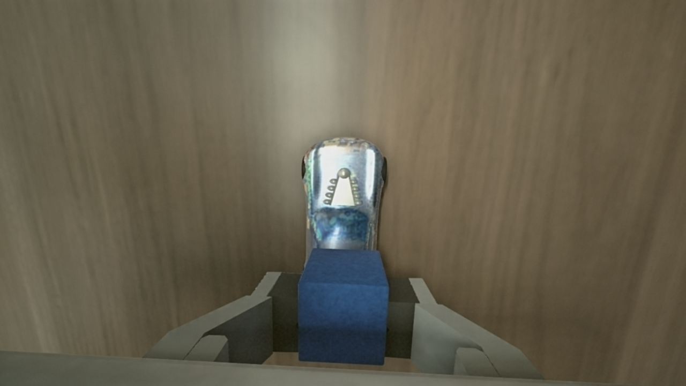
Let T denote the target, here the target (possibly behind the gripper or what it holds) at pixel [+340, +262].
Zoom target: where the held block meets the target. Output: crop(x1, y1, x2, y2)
crop(270, 210, 400, 340)
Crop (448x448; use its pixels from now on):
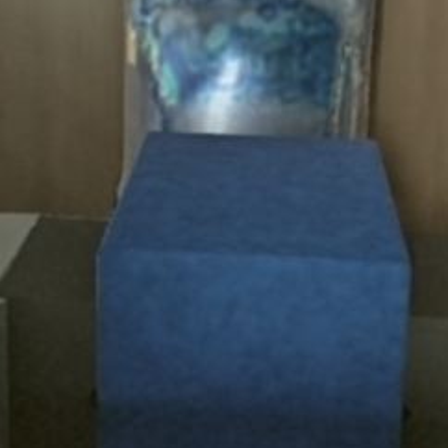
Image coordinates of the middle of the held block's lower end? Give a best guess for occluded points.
(257, 240)
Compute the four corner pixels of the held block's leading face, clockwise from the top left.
(144, 128), (377, 137), (365, 348), (143, 338)
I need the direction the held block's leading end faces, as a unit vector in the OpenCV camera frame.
[0.03, -0.17, 0.98]
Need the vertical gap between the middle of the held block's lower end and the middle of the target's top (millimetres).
1.8 mm
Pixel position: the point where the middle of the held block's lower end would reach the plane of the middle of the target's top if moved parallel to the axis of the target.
(257, 231)
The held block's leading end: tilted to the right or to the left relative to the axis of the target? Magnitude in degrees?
0°
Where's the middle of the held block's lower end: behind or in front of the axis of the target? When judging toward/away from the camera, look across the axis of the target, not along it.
Behind
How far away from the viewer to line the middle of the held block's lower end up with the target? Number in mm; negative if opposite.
-6.0
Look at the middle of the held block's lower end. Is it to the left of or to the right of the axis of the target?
Right
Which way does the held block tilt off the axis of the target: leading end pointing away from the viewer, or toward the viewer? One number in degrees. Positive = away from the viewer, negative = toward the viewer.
2
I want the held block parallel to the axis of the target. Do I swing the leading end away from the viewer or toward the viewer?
Toward
